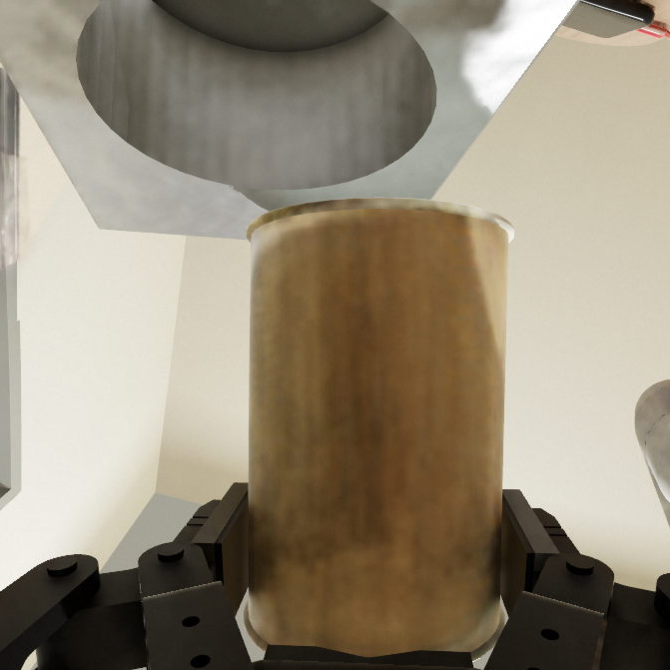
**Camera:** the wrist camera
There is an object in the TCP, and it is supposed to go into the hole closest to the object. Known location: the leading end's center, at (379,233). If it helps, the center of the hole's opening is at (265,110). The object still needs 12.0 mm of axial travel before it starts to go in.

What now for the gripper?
Tilt the object's rear end 10° toward the camera, pivoting on its leading end. Move the object 0.025 m left and 0.032 m toward the camera. Then guide it straight in.

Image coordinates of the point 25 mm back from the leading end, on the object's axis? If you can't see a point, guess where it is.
(378,332)

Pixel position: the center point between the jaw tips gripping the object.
(374,520)

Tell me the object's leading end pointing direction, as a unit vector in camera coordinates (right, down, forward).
[0.00, -1.00, -0.04]

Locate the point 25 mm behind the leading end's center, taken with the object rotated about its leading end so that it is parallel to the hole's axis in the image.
(380,329)

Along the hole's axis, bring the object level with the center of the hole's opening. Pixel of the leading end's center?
(378,189)
